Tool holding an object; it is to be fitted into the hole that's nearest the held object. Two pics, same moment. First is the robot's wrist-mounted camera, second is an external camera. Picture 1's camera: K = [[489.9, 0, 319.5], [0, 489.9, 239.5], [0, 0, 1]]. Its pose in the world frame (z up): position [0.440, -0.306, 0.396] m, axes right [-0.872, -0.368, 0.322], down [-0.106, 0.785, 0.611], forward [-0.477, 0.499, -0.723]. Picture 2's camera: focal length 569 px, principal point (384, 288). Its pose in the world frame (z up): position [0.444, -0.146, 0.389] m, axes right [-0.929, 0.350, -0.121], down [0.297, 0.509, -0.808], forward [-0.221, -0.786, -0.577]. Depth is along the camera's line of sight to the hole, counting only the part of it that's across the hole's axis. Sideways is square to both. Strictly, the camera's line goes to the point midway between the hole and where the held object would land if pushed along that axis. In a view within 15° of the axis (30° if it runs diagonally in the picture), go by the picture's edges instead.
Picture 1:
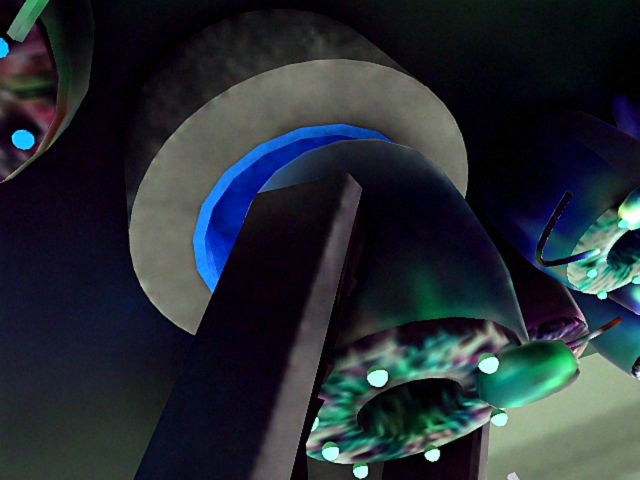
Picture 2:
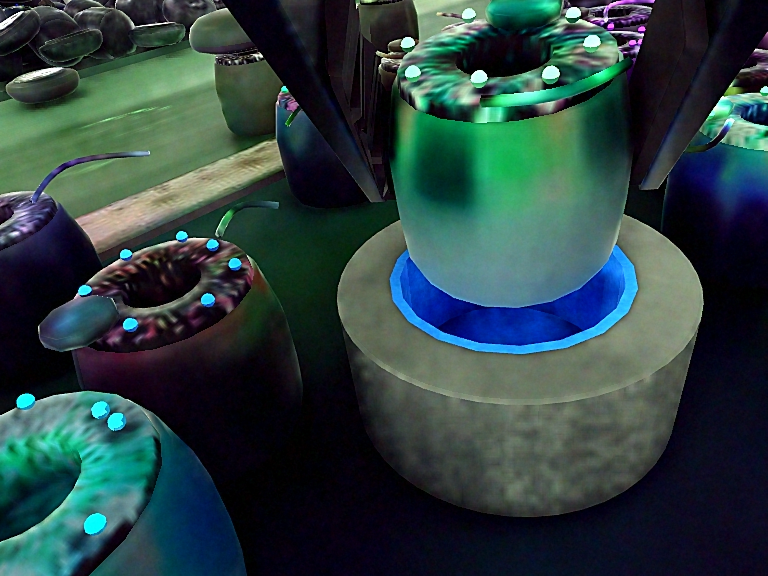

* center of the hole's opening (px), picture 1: (314, 234)
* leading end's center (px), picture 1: (346, 225)
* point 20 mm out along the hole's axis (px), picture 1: (343, 290)
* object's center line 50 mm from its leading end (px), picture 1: (416, 427)
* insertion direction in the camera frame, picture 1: [-0.32, -0.61, 0.72]
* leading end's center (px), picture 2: (507, 239)
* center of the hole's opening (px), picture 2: (508, 272)
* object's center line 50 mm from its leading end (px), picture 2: (503, 37)
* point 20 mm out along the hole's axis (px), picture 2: (508, 199)
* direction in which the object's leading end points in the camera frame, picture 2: [0.17, 0.71, 0.68]
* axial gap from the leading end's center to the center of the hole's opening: 4.7 mm
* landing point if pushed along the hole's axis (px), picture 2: (507, 255)
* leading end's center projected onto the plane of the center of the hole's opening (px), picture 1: (339, 214)

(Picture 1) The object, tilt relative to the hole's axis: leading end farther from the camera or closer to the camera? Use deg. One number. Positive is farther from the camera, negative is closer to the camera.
-1

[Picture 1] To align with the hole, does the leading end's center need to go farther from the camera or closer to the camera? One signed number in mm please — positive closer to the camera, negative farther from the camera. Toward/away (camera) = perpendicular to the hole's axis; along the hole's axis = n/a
-1.9

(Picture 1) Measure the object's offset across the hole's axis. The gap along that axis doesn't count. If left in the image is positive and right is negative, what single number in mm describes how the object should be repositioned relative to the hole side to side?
+7.6 mm

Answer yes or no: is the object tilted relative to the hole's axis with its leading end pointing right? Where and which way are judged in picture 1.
yes

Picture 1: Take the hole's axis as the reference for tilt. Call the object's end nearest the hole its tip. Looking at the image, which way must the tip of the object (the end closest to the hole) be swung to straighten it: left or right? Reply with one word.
left
